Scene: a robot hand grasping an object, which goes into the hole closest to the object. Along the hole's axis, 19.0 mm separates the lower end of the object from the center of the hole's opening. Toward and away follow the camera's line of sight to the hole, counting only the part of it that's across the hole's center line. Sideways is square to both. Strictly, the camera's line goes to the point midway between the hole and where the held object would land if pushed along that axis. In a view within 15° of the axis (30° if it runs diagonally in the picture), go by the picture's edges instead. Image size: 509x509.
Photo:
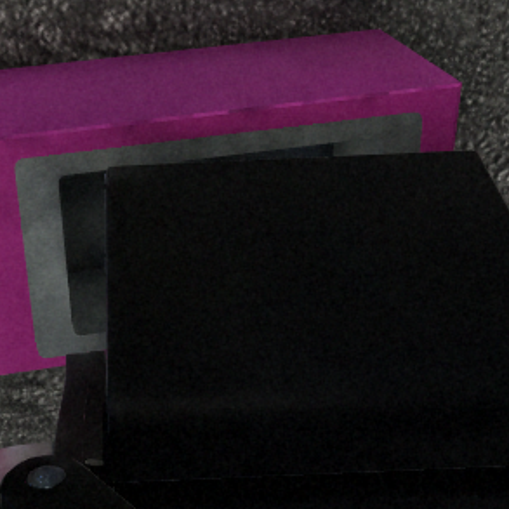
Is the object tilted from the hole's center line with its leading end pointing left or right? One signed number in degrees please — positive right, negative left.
13
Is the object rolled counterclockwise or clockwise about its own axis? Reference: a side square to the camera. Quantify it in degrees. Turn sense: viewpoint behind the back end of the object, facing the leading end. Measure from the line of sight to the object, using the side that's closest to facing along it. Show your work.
Across its leading end, its midline runs from [109, 245] to [460, 229]
Square to the camera, that would run from [116, 278] to [463, 194]
So it's rolled about 15° clockwise
So: clockwise, 15°
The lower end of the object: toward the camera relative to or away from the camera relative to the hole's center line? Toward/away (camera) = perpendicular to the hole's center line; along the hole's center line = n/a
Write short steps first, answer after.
Leading end at [284, 237], hole at [225, 238]
Gap along the axis ≈ 19.0 mm
Pushed straight in, it lands at [257, 197]
Its miss has a component of 18.5 px toward the camera
Scale that way ≈ 3.87 px/mm
Offset = 18.5 / 3.87 = 4.8 mm
So: toward
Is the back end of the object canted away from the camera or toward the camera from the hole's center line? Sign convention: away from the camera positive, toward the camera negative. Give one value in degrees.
6
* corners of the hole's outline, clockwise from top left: [57, 176], [385, 136], [372, 293], [73, 336]
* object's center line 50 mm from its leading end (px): [334, 436]
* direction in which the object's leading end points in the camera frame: [-0.02, -0.62, 0.78]
